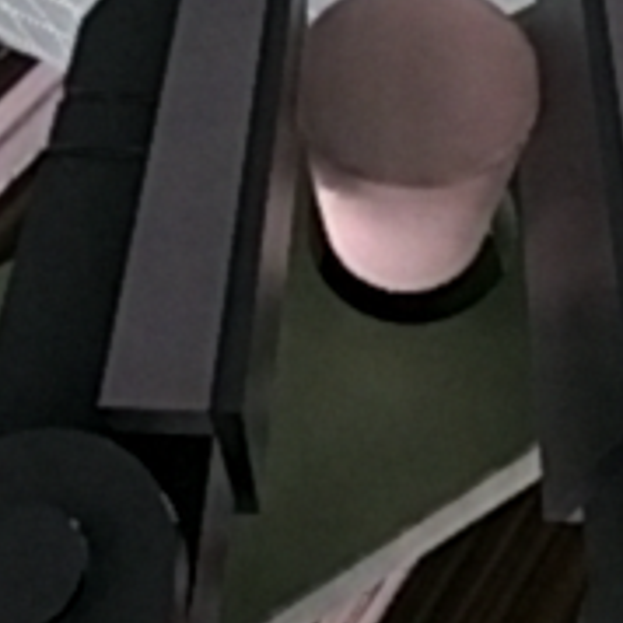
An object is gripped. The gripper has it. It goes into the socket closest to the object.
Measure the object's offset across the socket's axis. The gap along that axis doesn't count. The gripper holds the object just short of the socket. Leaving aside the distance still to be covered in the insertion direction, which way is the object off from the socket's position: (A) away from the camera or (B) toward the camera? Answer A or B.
B
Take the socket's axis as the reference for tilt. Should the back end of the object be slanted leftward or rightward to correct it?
It should be slanted leftward.
